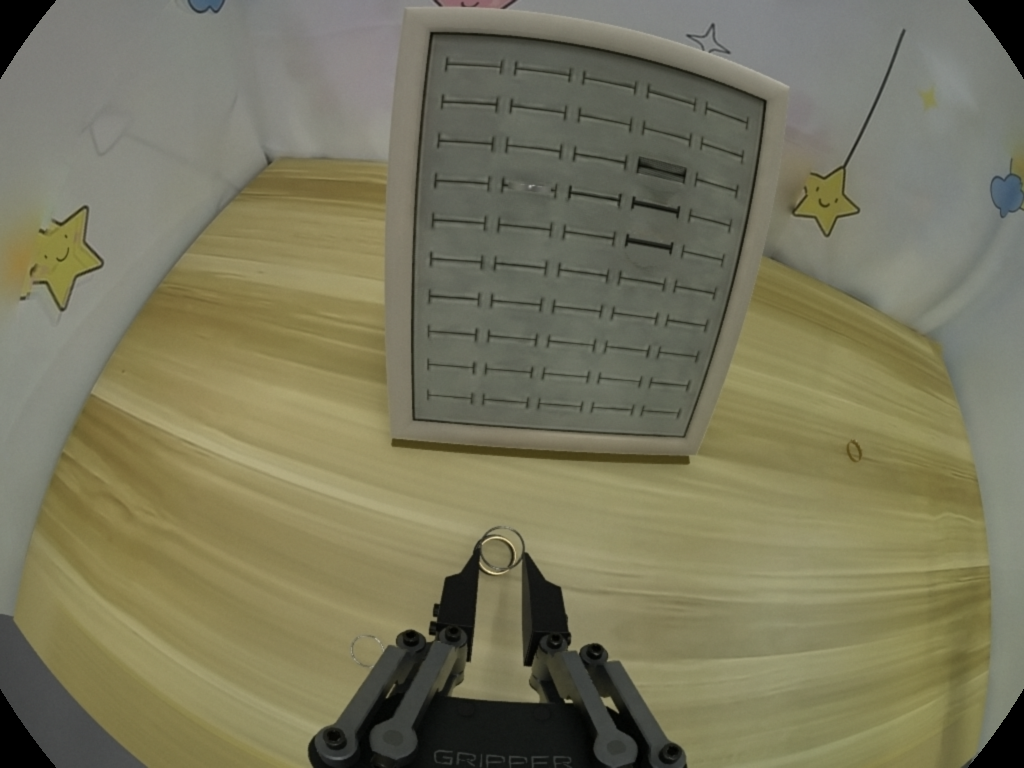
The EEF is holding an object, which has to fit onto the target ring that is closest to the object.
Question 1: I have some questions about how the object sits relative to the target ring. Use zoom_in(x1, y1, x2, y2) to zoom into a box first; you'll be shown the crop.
zoom_in(440, 500, 540, 600)
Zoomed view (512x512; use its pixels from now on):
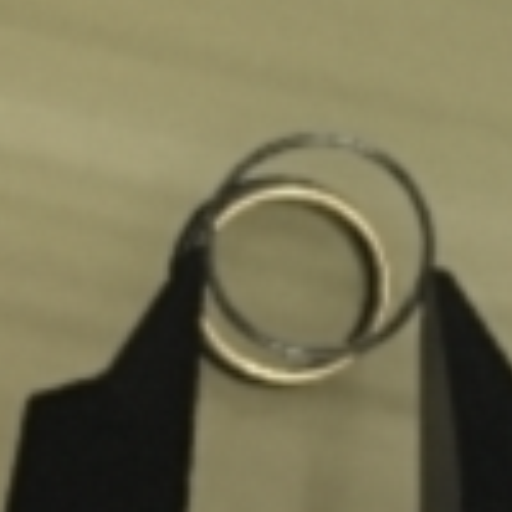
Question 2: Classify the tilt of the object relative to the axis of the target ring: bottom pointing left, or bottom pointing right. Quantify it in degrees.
Can't tell exactly from this view: probably between 25 deg left and 18 deg right. A closer look or another angle would help.
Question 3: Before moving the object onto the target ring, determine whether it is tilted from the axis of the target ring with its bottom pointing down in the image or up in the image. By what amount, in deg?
Hard to tell from this view: probably between 24 deg up and 19 deg down. A closer look or another angle would help.
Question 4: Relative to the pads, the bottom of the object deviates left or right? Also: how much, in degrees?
Hard to tell from this view: somewhere between 23 deg left and 21 deg right. A closer look or another angle would help.
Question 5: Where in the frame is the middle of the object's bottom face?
[317, 246]
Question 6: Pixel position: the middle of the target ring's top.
[291, 283]
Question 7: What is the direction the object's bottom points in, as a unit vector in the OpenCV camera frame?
[-0.07, 0.30, 0.95]
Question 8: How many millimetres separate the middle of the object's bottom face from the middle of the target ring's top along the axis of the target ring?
Can't tell exactly when looking along the axis: about 27 to 51 mm. A look from the side would help.
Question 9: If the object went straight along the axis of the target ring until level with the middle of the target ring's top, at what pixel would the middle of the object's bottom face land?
[289, 286]
